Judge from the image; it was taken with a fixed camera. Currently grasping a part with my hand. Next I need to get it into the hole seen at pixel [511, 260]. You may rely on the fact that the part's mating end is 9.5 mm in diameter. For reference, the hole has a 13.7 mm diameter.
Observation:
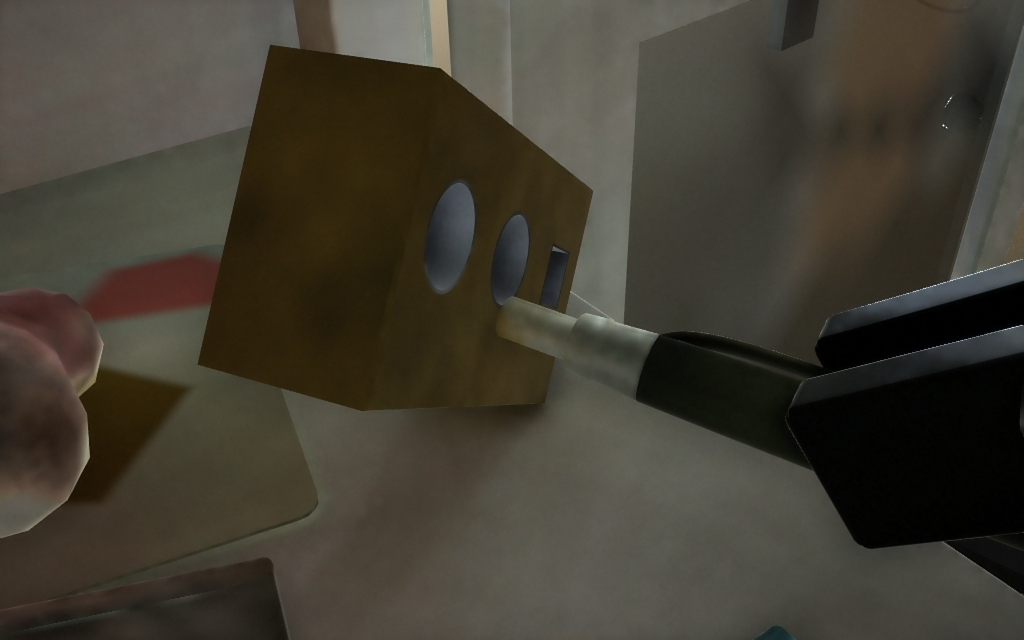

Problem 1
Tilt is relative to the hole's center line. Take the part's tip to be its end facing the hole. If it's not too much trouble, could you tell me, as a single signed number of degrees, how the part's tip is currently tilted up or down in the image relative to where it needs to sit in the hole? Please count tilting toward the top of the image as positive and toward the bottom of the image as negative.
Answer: +7°
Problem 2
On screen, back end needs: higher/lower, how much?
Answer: Higher, 7°
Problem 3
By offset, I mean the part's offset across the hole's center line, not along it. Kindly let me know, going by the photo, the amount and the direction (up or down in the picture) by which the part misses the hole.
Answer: Down, 8.1 mm
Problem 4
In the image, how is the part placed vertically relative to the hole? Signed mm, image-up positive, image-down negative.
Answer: -8.1 mm
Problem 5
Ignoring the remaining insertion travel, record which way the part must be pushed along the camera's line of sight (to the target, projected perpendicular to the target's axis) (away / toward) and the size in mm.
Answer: Away, 4.0 mm
